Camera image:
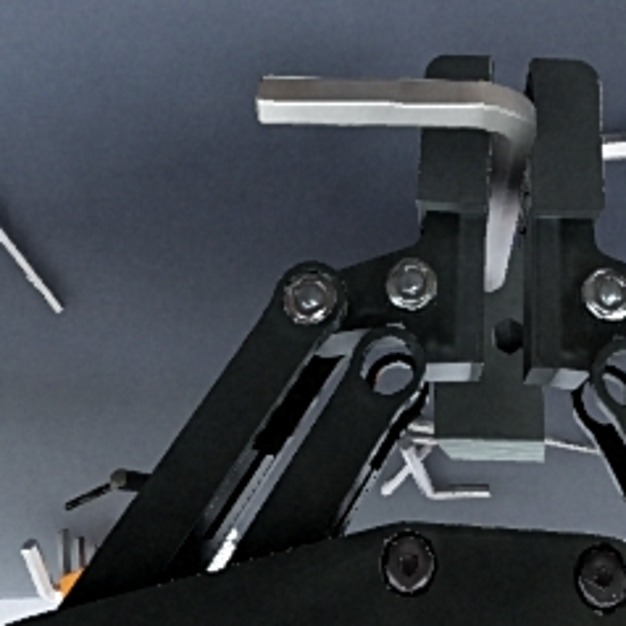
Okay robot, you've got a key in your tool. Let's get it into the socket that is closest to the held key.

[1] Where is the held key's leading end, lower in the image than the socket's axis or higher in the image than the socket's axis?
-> Higher

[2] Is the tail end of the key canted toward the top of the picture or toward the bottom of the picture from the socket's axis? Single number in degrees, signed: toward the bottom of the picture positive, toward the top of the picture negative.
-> 0.6

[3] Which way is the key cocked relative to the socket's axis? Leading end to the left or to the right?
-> Left
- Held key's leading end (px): [488, 277]
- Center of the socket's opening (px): [508, 335]
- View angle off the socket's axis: 11.4°

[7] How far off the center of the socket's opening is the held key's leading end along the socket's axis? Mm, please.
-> Hard to tell from nearly end-on: about 14 to 33 mm. A look from the side would help.
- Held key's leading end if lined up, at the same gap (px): [504, 300]
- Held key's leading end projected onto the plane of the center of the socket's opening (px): [495, 315]
